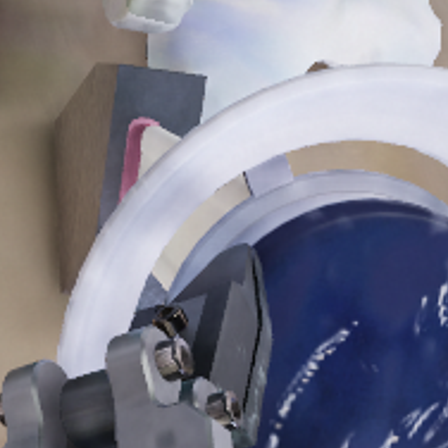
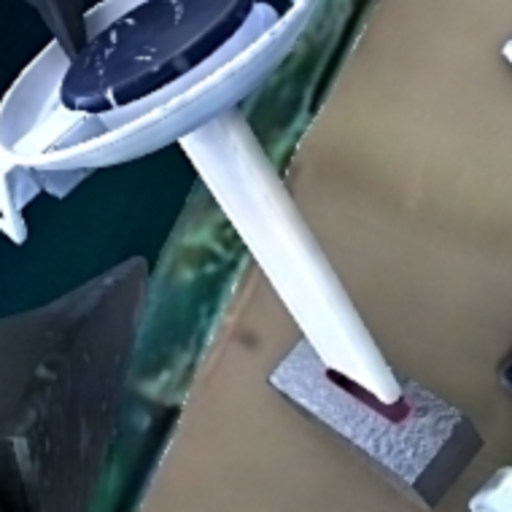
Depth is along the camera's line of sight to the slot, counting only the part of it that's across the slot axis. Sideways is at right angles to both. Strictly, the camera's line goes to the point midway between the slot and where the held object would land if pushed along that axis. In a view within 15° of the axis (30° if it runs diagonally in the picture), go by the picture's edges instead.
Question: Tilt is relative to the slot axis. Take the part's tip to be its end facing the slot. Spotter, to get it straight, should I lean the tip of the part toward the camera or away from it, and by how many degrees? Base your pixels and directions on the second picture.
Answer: Away from the camera, 6°

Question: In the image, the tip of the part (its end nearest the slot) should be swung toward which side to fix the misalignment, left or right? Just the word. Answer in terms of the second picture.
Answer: right

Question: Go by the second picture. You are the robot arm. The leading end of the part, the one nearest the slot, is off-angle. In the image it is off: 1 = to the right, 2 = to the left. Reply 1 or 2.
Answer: 2

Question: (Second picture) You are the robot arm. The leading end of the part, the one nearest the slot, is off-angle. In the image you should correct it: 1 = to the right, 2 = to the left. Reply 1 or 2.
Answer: 1

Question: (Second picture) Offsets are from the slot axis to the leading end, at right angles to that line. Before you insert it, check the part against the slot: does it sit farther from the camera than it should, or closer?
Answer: Closer

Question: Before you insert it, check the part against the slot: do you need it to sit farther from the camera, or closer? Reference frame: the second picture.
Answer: Farther

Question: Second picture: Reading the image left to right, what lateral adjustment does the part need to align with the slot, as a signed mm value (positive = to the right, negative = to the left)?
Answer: -1.7 mm

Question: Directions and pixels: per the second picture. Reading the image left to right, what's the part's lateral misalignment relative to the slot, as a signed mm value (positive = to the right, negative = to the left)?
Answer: +1.7 mm
